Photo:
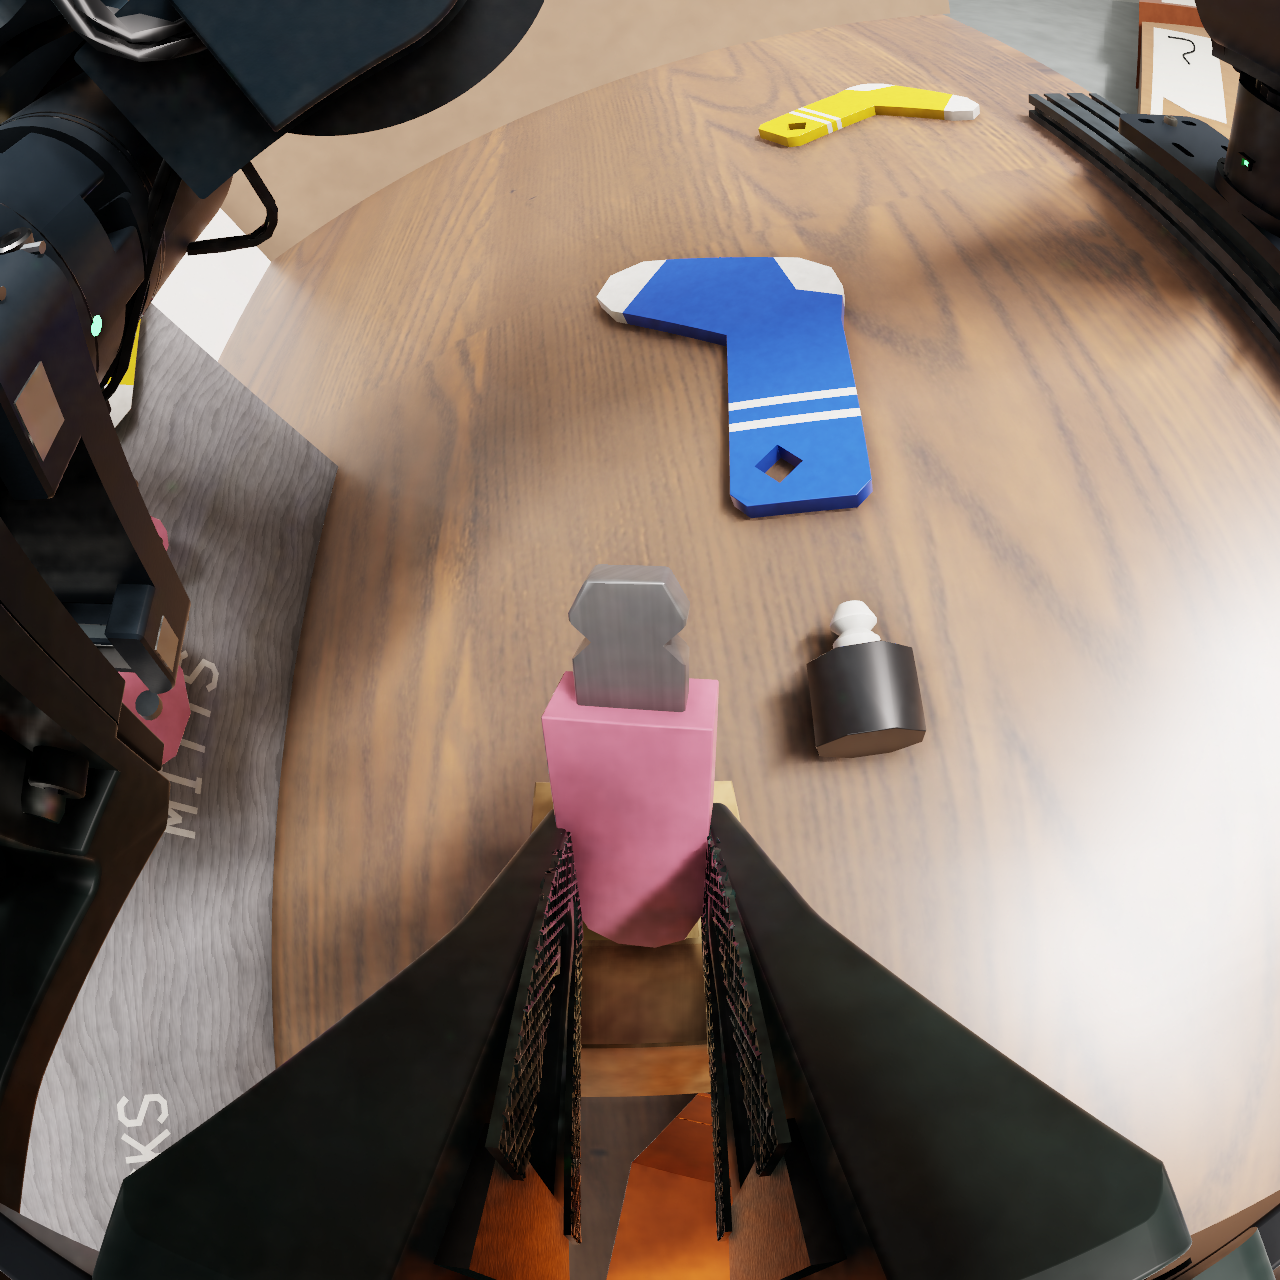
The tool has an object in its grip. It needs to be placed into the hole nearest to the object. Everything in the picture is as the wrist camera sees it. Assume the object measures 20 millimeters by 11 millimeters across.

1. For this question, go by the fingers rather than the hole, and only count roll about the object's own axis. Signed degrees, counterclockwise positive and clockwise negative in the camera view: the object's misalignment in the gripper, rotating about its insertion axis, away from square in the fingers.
-10°
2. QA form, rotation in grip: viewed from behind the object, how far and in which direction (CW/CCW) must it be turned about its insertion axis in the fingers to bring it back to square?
10° CCW
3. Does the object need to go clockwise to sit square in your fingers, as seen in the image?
No
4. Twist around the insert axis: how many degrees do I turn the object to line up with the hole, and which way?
12°, counterclockwise
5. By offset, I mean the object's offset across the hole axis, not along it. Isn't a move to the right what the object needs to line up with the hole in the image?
No
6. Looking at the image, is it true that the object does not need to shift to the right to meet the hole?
Yes
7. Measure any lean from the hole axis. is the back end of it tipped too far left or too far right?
left
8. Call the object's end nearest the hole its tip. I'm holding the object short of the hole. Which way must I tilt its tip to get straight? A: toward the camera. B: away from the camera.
B
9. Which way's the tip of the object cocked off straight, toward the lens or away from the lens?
Toward
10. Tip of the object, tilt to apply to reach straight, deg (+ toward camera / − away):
-6°
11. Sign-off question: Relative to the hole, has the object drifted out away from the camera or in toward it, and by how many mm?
In toward the camera, 7 mm
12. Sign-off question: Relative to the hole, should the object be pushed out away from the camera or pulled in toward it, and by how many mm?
Out away from the camera, 7 mm
